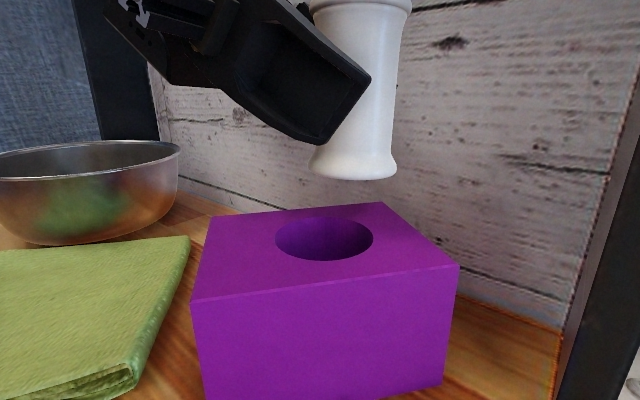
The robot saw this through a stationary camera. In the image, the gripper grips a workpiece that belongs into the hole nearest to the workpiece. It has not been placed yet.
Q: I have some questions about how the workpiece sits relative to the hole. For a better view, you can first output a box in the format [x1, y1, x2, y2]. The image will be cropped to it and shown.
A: [210, 0, 580, 370]
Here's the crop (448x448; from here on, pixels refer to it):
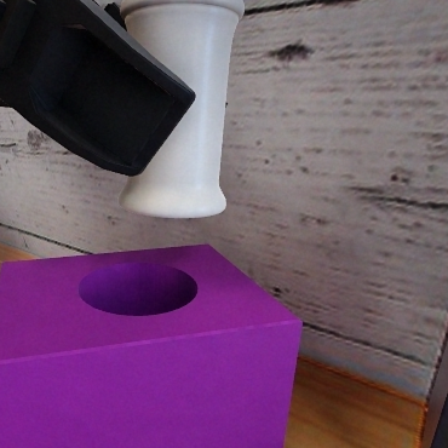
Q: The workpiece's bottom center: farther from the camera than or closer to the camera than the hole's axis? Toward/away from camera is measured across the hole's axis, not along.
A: farther
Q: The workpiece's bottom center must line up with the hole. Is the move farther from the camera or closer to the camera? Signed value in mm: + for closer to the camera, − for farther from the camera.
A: +10.7
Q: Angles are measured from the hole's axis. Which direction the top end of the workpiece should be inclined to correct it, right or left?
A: It should be inclined to the left.
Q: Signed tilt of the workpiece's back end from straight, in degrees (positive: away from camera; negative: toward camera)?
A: +2.7°
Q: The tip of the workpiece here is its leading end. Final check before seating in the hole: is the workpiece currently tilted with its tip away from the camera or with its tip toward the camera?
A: It is tilted with its tip 2.7° toward the camera.
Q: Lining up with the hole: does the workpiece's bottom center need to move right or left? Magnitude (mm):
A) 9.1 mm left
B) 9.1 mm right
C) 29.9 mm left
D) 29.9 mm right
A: A
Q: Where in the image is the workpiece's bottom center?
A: [170, 206]
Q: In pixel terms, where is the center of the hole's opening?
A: [137, 285]
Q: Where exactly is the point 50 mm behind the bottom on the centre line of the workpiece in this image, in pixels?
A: [181, 7]
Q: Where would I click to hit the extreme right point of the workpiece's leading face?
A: [224, 208]
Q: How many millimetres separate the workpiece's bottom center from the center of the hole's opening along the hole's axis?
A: 19.6 mm
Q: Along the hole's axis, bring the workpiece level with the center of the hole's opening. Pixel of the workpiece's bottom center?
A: [169, 270]
